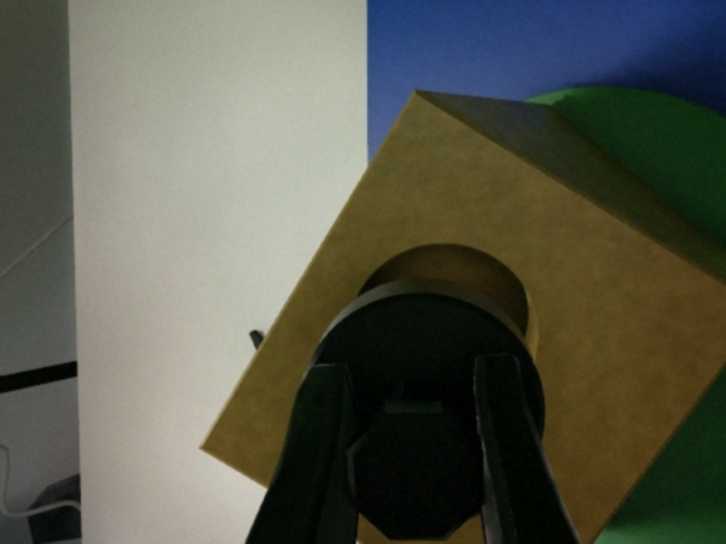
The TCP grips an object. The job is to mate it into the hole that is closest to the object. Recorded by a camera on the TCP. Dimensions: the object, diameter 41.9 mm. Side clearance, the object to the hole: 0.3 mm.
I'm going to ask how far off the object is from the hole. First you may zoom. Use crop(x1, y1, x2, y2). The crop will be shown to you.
crop(260, 150, 630, 520)
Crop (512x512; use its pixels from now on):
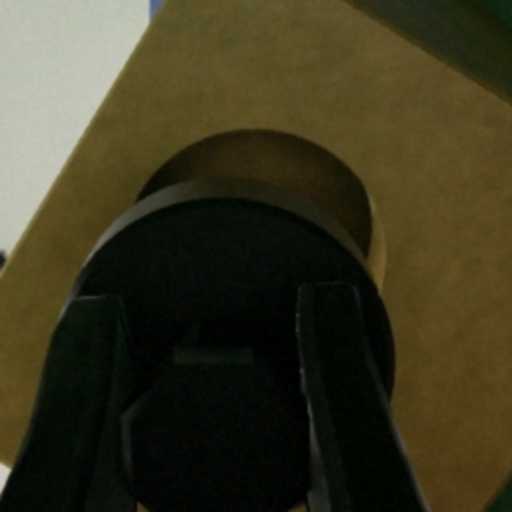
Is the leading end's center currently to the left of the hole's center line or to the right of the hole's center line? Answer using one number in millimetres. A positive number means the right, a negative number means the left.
-4.3
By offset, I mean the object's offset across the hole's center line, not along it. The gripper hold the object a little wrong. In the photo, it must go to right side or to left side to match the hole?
Right side
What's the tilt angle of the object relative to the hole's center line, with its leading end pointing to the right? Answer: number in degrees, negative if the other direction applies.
1
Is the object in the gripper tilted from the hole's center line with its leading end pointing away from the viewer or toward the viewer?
away
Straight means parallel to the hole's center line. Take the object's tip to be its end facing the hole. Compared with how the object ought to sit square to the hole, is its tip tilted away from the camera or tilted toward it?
Away from the camera
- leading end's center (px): (226, 326)
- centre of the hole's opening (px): (253, 257)
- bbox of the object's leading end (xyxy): [74, 176, 381, 470]
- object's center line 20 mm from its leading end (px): (221, 377)
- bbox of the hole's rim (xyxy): [123, 128, 385, 381]
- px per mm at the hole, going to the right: 6.2
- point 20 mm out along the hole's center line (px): (255, 295)
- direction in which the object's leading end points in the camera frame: [0.09, -0.17, 0.98]
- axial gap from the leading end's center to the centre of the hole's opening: 32.7 mm
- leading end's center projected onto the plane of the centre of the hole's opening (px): (226, 260)
